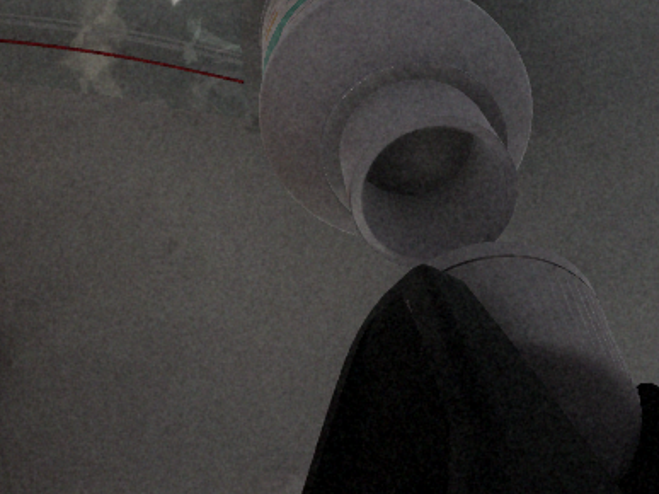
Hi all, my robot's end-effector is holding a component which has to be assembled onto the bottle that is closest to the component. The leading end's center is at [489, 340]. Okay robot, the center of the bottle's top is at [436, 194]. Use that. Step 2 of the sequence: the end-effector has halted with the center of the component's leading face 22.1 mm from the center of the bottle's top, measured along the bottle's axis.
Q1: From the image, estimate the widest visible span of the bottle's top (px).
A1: 171
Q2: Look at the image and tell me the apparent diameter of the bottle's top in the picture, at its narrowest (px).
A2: 153
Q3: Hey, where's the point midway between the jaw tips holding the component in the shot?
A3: [585, 323]
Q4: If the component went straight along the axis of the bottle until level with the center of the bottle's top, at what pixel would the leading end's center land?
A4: [457, 263]
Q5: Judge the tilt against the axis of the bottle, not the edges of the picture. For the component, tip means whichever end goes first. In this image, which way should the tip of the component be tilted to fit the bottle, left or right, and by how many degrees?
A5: Left, 4 degrees
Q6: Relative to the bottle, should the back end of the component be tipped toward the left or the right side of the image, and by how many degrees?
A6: Toward the right side, 4 degrees
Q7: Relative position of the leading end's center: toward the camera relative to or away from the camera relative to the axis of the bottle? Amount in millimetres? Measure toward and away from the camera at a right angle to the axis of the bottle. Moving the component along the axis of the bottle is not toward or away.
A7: 11.1 mm away
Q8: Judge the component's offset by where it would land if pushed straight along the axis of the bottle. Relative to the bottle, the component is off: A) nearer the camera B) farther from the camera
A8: B
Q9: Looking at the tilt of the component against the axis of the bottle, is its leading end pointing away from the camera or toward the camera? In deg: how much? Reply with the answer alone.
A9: 5 degrees toward
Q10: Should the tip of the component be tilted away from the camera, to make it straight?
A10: Yes
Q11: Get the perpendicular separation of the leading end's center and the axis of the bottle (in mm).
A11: 11.1
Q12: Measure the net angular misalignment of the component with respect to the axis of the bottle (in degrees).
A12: 6
